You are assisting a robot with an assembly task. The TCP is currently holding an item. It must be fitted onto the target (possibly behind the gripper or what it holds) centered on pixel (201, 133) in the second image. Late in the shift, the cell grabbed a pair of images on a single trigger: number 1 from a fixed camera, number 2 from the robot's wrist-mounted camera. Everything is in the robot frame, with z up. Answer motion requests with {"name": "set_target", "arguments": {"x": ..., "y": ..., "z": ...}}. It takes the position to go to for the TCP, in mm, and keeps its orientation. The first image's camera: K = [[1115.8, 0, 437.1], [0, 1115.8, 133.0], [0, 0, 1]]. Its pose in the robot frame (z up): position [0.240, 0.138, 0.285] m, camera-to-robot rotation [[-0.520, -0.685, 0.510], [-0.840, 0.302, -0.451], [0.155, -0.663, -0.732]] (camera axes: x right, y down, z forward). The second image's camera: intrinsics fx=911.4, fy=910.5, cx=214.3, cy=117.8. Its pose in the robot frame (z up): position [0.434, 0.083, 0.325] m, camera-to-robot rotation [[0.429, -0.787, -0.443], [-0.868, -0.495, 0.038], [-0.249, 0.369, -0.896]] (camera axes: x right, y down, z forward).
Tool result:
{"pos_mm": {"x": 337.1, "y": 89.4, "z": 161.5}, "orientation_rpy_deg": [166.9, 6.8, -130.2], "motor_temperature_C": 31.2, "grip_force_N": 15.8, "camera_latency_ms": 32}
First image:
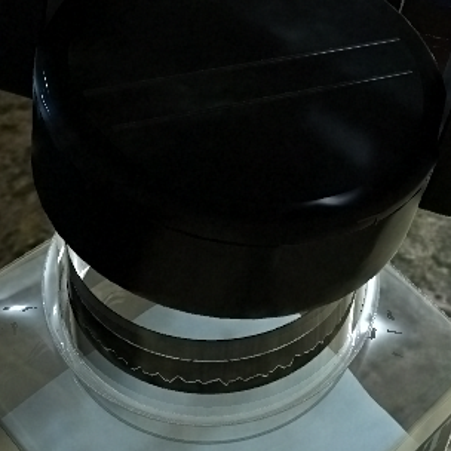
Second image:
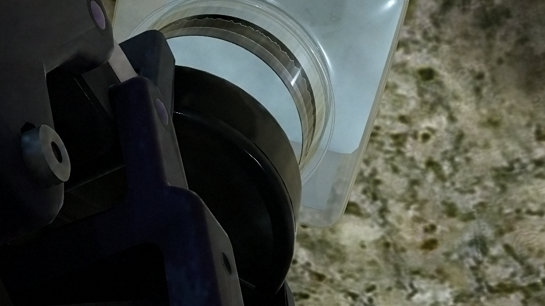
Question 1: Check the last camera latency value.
32 ms
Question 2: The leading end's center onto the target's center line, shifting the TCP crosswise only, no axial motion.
{"name": "set_target", "arguments": {"x": 341.5, "y": 89.6, "z": 161.5}}
